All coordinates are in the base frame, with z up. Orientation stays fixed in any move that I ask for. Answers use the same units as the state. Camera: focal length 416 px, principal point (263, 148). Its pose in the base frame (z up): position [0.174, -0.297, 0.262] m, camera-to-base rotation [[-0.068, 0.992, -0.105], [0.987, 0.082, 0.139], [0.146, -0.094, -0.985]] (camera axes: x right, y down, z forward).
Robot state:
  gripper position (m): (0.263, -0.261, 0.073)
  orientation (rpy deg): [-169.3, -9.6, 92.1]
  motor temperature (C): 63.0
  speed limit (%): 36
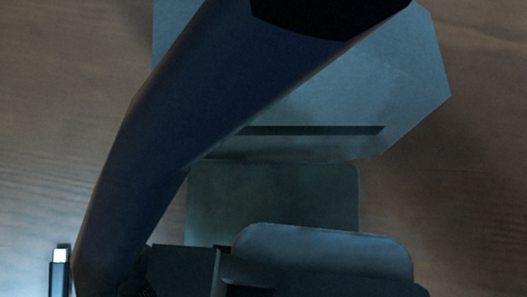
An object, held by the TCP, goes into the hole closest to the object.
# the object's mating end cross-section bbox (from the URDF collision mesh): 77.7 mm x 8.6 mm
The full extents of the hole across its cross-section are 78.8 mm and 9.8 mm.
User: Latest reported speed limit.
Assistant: 36%
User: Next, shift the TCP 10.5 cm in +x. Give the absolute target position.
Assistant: (0.368, -0.261, 0.073)
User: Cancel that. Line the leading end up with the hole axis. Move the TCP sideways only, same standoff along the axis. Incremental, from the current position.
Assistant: (-0.007, 0.003, 0.024)
